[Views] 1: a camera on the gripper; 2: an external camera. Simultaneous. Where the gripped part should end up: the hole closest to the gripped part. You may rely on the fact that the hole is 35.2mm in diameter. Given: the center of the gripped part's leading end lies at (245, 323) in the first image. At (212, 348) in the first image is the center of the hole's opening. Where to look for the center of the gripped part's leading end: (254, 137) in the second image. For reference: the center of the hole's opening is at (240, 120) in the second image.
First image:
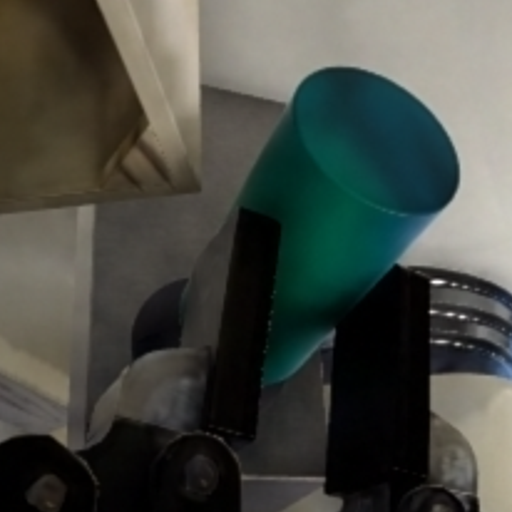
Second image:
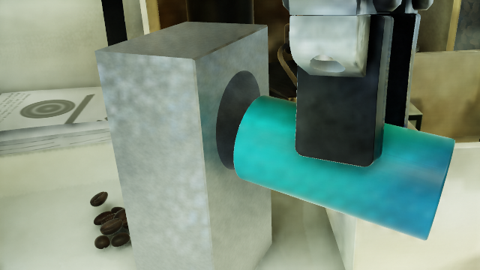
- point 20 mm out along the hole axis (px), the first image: (240, 309)
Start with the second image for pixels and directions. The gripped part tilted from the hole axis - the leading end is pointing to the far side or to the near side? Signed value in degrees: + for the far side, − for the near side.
0
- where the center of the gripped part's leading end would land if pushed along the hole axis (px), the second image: (234, 134)
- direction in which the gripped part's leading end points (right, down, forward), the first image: [-0.42, 0.46, 0.78]
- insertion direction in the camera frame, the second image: [-0.89, -0.15, 0.42]
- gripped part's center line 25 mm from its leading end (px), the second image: (325, 157)
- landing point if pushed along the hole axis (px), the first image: (234, 337)
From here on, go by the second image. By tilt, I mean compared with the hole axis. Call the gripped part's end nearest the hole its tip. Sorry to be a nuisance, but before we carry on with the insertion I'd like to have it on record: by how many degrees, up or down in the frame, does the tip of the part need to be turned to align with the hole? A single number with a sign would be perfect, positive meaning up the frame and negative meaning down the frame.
-6°
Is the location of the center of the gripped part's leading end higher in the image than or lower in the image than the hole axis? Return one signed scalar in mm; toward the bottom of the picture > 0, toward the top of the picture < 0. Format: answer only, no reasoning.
5.0
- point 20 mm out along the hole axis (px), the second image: (294, 128)
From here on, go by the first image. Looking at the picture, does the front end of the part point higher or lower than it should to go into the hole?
lower
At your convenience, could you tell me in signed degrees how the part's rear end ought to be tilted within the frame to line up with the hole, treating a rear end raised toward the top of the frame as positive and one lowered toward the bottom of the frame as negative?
-5°
